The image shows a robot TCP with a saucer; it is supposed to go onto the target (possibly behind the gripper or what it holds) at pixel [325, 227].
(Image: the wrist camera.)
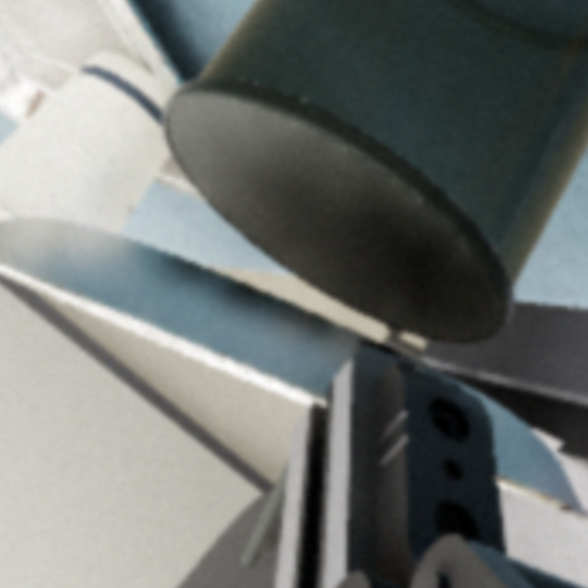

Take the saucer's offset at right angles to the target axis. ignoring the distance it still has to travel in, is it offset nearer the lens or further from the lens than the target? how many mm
further from the lens, 8.6 mm
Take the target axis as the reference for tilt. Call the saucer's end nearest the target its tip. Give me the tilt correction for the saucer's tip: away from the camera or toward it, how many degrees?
Away from the camera, 10°
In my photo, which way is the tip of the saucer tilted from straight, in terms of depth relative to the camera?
Toward the camera
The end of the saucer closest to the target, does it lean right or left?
It leans left.
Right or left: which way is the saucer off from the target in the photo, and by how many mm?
Right, 3.7 mm
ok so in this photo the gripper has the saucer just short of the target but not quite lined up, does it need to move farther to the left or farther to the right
farther to the left
